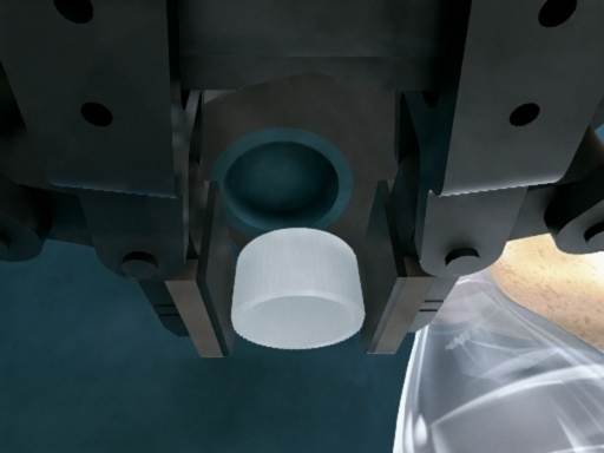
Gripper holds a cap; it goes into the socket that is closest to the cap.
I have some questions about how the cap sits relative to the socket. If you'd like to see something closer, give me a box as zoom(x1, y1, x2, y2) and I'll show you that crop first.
zoom(130, 80, 430, 380)
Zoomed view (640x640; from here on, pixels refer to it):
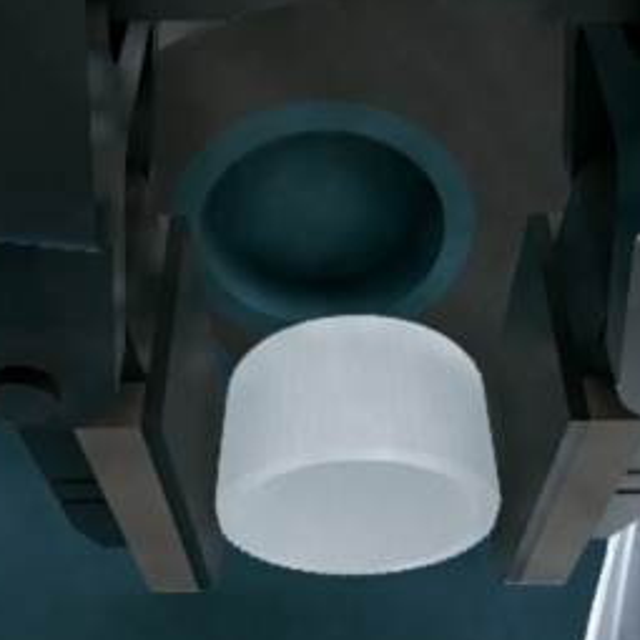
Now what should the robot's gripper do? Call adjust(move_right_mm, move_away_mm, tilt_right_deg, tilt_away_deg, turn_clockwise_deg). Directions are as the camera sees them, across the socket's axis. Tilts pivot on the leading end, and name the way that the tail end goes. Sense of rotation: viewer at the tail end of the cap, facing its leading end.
adjust(-2.9, -4.6, 3, -8, 0)
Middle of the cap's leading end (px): (355, 386)
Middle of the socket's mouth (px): (323, 236)
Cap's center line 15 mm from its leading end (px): (357, 498)
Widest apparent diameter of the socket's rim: 246 px
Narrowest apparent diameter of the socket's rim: 193 px
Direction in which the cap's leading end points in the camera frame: [-0.02, -0.78, 0.62]
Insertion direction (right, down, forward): [-0.07, -0.69, 0.72]
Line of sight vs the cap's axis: 56°
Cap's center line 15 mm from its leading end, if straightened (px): (363, 488)
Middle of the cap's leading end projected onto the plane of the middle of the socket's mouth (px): (346, 260)
